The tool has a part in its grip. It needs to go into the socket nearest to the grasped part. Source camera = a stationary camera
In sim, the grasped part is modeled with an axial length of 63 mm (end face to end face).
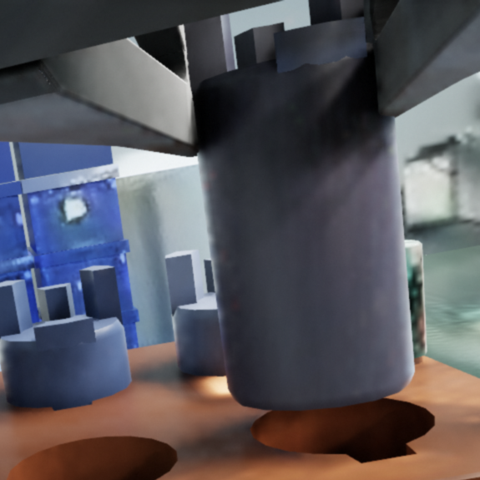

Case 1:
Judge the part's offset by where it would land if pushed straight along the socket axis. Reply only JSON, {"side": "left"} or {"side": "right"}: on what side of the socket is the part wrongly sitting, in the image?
{"side": "left"}

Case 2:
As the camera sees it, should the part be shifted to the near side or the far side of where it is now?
the near side

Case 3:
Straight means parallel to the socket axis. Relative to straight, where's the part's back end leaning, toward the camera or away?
It's leaning away from the camera.
